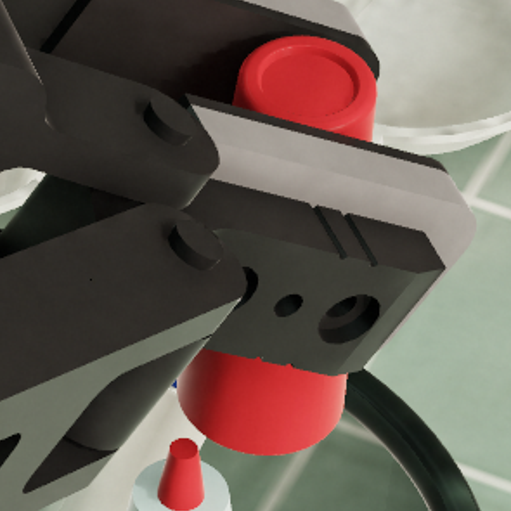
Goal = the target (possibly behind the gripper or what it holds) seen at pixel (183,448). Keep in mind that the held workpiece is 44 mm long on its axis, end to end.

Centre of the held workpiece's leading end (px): [260, 394]
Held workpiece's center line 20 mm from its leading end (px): [281, 257]
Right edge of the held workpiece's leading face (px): [343, 403]
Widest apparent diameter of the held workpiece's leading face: 169 px
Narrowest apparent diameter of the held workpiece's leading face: 122 px
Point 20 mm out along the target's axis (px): [193, 315]
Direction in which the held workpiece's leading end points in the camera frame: [-0.07, 0.67, 0.74]
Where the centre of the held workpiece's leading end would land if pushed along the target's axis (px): [257, 427]
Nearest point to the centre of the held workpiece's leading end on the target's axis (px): [186, 415]
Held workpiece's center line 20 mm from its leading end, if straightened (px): [271, 258]

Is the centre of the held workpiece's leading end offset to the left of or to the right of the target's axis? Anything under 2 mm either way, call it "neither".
Right

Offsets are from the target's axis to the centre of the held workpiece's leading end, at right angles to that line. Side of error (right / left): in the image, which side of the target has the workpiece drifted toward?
Right

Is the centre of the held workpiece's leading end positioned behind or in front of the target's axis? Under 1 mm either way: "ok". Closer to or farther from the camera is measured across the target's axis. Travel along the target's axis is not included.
Behind

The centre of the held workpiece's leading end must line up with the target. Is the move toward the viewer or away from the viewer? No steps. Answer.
Toward

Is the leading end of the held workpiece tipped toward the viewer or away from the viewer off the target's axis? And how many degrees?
1° toward
